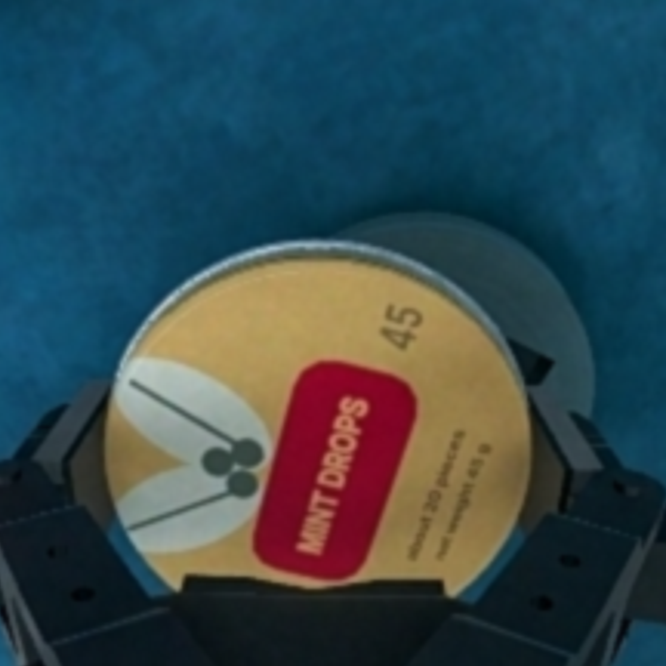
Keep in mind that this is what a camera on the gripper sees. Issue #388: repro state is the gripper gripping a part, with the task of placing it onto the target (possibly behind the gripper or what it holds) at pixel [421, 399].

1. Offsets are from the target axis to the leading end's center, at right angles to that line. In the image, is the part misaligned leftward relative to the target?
Yes
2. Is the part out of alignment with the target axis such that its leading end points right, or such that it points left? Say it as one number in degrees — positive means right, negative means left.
-4
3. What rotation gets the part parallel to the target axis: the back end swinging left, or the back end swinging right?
Left
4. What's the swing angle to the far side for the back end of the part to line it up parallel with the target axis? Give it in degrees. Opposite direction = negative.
6
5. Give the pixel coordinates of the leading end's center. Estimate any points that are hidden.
x=317, y=451
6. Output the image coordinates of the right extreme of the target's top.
x=593, y=407
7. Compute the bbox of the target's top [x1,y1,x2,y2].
[246, 229, 595, 537]
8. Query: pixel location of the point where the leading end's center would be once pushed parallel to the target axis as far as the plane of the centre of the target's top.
x=328, y=386
